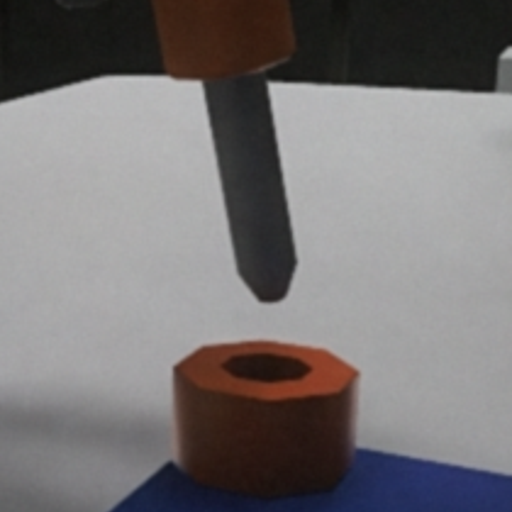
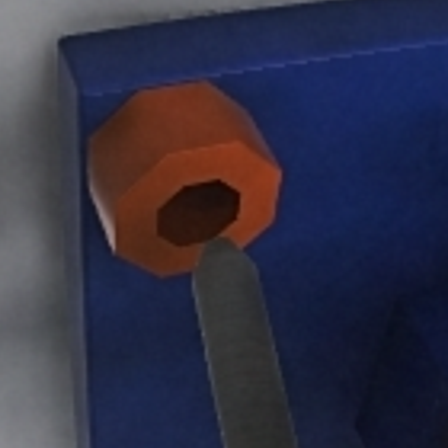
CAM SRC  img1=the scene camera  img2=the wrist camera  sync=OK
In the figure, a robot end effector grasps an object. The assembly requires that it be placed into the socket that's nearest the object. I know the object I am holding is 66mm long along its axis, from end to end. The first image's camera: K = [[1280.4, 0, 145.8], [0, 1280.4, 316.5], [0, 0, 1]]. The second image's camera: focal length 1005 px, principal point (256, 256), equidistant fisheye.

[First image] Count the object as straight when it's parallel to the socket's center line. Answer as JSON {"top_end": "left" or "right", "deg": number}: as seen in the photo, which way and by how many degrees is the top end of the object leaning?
{"top_end": "left", "deg": 12}

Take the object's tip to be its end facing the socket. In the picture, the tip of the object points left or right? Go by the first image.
right

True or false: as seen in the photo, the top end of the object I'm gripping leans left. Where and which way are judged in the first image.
True

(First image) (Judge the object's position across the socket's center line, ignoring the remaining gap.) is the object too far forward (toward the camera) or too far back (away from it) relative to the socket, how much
too far back, 2.9 mm

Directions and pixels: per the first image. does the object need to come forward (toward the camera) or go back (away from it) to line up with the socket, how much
forward, 2.9 mm

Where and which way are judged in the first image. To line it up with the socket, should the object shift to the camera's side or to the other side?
the camera's side

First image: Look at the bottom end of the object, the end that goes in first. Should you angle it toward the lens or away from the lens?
toward

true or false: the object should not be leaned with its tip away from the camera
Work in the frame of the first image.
true

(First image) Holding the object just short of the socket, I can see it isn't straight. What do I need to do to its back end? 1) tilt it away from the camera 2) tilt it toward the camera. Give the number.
1
